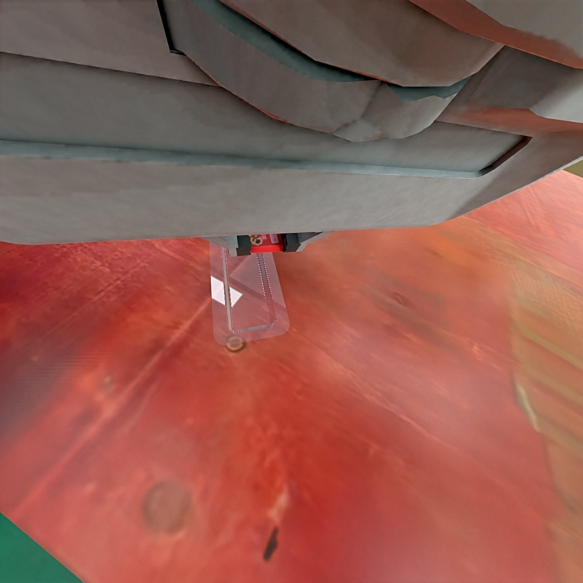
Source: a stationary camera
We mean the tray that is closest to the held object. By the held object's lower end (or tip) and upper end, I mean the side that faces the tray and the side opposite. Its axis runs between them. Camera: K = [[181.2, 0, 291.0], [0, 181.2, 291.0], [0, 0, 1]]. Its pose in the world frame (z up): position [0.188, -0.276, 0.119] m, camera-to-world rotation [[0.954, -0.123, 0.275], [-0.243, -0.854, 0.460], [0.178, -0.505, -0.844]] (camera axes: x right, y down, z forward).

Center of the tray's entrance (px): (241, 250)
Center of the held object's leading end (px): (265, 243)
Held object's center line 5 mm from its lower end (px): (265, 239)
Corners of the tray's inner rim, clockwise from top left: (217, 200), (250, 201), (276, 322), (228, 331)
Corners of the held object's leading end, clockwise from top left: (246, 235), (279, 233), (283, 251), (249, 254)
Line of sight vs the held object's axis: 38°
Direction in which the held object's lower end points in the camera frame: [-0.20, 0.40, 0.90]
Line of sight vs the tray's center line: 43°
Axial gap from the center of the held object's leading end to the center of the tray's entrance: 5.4 mm
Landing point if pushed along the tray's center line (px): (264, 248)
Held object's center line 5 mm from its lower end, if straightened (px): (265, 238)
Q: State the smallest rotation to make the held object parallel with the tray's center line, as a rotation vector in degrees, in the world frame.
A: [-7, 0, 0]
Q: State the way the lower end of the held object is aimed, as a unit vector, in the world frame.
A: [0.01, 0.12, -0.99]
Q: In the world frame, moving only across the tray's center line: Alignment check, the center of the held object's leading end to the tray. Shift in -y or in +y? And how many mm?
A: 1.1 mm -y
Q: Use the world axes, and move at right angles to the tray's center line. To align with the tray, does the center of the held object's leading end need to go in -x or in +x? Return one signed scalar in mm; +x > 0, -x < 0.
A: -17.7
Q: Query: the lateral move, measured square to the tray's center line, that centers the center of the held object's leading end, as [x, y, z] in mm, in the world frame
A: [-17.7, -1.1, 0.0]
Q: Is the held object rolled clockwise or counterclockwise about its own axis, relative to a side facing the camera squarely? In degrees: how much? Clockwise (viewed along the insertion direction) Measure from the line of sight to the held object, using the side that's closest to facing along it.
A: 14° counterclockwise
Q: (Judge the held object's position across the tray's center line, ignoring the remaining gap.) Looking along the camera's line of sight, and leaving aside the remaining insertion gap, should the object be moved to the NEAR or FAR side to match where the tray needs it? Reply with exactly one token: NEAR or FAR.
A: NEAR
